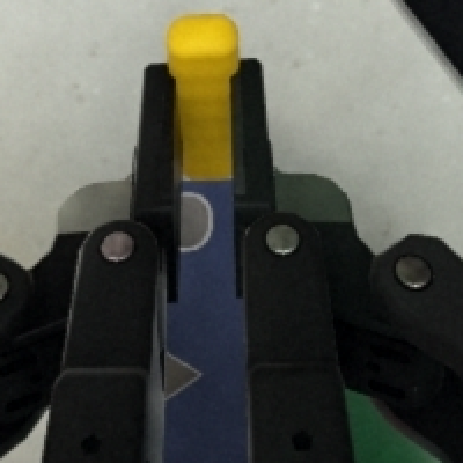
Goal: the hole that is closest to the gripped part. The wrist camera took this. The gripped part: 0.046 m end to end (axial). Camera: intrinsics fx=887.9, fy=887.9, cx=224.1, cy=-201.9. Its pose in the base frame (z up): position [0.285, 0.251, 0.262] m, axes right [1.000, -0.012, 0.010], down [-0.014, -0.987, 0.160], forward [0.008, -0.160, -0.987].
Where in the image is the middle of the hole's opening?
(173, 221)
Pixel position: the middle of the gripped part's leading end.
(209, 166)
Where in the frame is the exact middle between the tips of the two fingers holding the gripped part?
(205, 94)
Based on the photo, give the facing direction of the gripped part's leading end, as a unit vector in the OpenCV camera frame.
[0.02, 0.81, 0.58]
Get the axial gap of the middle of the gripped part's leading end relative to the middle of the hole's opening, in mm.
34.8
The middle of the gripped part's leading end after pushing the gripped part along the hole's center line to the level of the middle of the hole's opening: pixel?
(213, 244)
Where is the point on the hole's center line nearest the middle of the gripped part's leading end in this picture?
(165, 142)
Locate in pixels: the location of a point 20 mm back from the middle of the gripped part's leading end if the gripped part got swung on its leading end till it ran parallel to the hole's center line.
(206, 113)
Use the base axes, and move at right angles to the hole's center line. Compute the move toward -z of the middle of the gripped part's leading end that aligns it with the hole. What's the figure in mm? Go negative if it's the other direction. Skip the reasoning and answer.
5.1
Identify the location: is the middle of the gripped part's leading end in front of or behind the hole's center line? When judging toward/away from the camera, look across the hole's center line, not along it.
In front
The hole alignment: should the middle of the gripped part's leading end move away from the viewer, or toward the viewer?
Away
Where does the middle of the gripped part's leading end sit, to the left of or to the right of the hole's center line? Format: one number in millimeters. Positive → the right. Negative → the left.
9.1
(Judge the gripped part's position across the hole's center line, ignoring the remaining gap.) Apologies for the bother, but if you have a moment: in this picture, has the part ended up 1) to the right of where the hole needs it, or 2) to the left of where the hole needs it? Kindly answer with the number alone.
1
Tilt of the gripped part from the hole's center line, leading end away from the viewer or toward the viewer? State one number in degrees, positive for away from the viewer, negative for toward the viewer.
-2
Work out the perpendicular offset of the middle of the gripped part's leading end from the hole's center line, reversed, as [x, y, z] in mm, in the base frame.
[-9.6, 2.7, -5.1]
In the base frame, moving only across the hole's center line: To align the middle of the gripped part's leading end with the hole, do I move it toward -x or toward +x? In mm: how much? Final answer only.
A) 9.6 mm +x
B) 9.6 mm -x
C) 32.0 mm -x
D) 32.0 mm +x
B
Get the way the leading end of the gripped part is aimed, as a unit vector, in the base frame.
[0.01, -0.89, -0.45]
